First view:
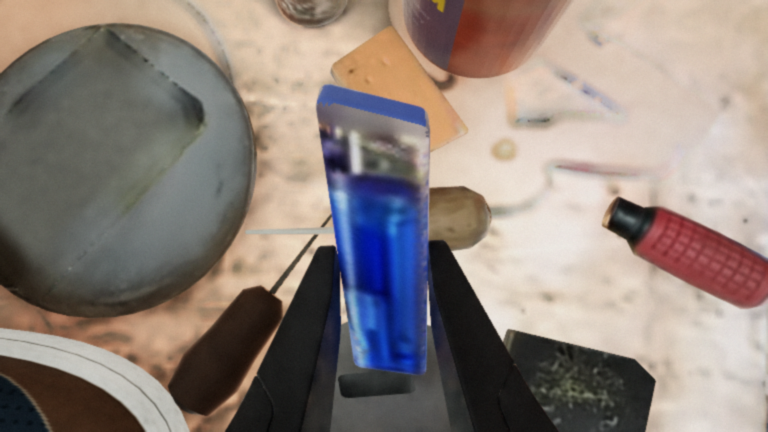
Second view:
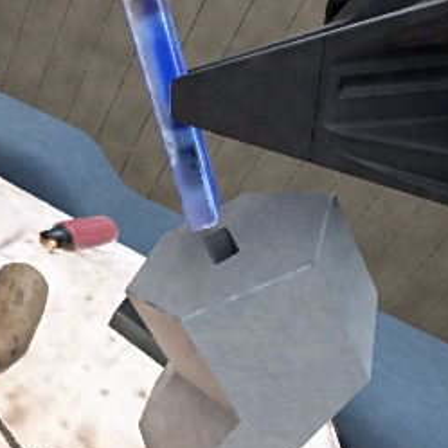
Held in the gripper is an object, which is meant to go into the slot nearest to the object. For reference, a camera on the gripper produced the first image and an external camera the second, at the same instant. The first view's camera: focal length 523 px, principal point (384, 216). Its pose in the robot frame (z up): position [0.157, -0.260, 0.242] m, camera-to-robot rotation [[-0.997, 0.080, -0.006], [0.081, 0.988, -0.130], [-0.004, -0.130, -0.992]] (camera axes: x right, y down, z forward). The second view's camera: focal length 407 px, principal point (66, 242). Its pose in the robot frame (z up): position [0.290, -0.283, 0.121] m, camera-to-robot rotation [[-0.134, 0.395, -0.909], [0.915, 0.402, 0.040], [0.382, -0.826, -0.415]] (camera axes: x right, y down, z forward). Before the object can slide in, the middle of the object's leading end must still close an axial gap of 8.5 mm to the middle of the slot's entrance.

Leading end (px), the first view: (389, 360)
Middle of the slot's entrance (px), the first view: (376, 383)
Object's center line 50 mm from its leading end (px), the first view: (380, 226)
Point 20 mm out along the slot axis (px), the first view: (370, 329)
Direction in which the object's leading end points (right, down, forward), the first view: [0.05, 0.78, 0.63]
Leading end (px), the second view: (206, 218)
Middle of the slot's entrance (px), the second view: (219, 244)
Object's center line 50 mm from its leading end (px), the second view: (163, 64)
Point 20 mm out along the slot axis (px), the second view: (191, 193)
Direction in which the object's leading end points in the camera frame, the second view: [0.36, 0.88, 0.32]
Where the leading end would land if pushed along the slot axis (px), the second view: (217, 239)
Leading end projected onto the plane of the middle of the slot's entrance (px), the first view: (391, 383)
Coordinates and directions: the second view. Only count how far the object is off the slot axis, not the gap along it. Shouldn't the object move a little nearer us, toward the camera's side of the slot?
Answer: Yes
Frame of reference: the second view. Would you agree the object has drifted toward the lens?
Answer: No
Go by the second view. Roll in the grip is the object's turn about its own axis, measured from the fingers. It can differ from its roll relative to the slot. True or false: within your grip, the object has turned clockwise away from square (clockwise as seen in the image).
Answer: True
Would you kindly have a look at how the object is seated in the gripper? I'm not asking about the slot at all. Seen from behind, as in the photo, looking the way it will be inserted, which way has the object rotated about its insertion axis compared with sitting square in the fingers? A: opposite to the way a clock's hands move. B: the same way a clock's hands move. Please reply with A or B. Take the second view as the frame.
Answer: B
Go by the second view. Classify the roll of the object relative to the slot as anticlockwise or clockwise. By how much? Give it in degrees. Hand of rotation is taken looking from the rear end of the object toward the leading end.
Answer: Clockwise, 14°
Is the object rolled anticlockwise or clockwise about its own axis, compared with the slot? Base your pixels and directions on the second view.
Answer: Clockwise
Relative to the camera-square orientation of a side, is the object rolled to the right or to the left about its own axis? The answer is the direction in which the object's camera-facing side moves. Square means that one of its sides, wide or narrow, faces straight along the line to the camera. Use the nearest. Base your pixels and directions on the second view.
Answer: Left
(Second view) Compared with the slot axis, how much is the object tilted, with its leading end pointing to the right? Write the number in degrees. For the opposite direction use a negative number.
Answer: -12
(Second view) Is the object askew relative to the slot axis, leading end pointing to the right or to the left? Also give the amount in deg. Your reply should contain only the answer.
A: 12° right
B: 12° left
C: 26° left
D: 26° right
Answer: B
